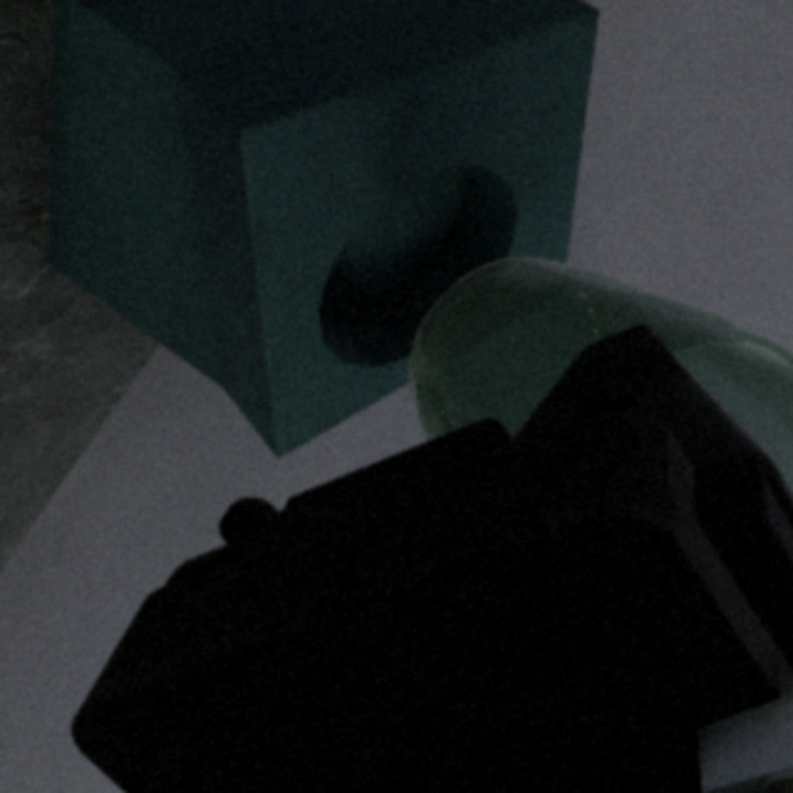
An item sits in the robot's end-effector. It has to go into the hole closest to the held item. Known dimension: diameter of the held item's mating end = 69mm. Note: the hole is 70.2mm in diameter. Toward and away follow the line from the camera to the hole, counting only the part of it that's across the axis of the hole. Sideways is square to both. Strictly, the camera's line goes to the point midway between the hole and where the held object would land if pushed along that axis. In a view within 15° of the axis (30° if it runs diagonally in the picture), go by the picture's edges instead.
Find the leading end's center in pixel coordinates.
[505, 353]
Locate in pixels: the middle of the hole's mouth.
[426, 268]
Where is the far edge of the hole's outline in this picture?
[472, 312]
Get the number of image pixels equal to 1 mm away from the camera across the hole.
2.0
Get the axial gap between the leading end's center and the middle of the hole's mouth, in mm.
32.1
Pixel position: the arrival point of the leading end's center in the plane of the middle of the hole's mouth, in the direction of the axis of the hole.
[439, 291]
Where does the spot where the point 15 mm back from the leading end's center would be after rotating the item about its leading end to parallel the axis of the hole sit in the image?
[539, 384]
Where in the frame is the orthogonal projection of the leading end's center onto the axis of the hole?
[493, 331]
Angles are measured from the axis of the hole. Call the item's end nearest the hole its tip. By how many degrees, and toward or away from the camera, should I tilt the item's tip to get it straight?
26 degrees, toward the camera.
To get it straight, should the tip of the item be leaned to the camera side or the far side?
Lean it 26° to the camera side.
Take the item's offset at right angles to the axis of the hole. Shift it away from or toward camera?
Toward
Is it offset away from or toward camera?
Away
